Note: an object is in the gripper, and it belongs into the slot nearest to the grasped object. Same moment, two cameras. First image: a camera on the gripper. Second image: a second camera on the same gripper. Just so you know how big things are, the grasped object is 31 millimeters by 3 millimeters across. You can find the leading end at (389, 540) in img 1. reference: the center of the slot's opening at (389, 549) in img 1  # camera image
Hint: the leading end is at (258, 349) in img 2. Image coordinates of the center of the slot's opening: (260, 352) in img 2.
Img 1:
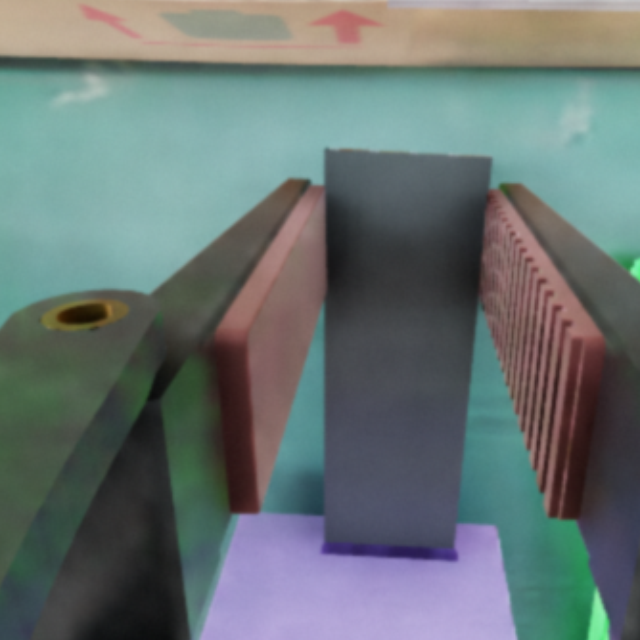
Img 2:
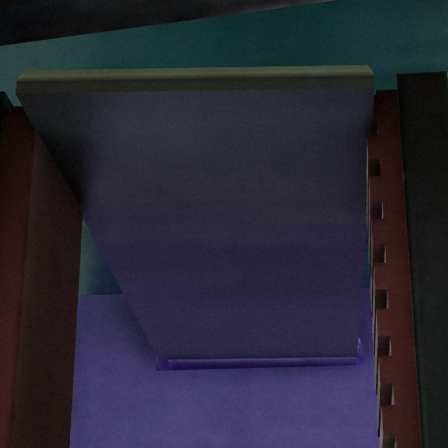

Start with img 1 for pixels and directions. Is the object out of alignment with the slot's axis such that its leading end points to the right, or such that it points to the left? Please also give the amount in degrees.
right, 1°
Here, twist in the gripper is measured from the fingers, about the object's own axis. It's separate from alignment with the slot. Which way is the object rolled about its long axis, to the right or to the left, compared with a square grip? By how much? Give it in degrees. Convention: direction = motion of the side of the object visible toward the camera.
left, 1°
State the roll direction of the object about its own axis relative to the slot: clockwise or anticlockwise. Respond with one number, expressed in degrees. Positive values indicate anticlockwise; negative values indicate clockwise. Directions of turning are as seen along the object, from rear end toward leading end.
-1
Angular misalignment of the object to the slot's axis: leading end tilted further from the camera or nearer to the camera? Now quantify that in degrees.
nearer, 2°
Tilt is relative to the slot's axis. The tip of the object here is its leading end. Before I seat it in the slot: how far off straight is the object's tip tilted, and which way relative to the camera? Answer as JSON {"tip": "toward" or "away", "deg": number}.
{"tip": "toward", "deg": 2}
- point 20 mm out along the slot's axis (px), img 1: (394, 485)
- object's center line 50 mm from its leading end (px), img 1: (398, 356)
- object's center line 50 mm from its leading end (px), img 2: (233, 242)
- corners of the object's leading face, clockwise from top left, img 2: (159, 341), (356, 338), (357, 357), (159, 360)
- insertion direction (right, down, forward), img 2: [-0.01, 0.38, 0.92]
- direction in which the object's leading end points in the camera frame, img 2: [0.01, 0.42, 0.91]
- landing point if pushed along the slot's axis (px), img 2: (258, 353)
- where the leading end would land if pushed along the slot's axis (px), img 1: (388, 550)
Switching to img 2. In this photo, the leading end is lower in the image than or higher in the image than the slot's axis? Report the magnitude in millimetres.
lower, 0.2 mm
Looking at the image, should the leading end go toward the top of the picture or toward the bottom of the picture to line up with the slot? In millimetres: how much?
up, 0.2 mm
